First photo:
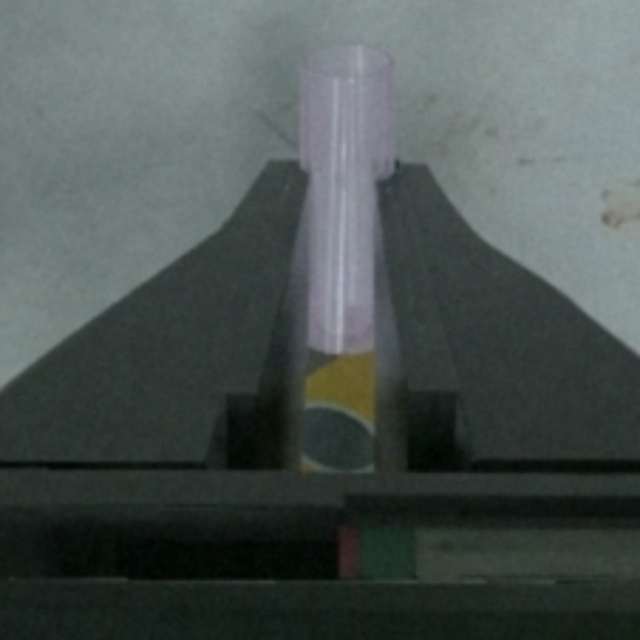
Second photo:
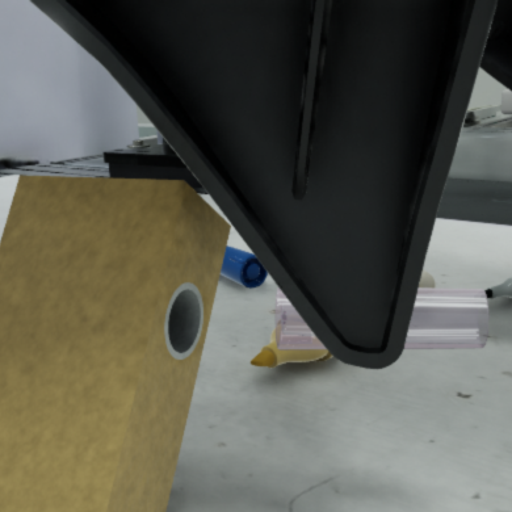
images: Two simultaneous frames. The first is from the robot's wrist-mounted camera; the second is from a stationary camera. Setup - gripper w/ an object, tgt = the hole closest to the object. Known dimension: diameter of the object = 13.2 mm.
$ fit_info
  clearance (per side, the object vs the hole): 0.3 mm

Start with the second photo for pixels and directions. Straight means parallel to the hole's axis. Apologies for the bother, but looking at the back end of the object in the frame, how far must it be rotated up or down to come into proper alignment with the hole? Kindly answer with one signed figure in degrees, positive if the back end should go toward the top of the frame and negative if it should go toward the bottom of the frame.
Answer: -7.3°

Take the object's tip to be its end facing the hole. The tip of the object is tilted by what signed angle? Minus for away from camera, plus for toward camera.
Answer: +15.9°

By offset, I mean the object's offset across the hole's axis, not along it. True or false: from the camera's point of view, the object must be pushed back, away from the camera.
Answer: False

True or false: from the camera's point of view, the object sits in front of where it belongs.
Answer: False

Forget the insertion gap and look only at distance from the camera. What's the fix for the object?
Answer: Move it toward the camera.

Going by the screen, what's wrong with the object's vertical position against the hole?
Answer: It's high

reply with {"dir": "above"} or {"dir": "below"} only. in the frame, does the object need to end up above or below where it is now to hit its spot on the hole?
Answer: {"dir": "below"}

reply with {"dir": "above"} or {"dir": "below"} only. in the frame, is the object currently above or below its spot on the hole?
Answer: {"dir": "above"}
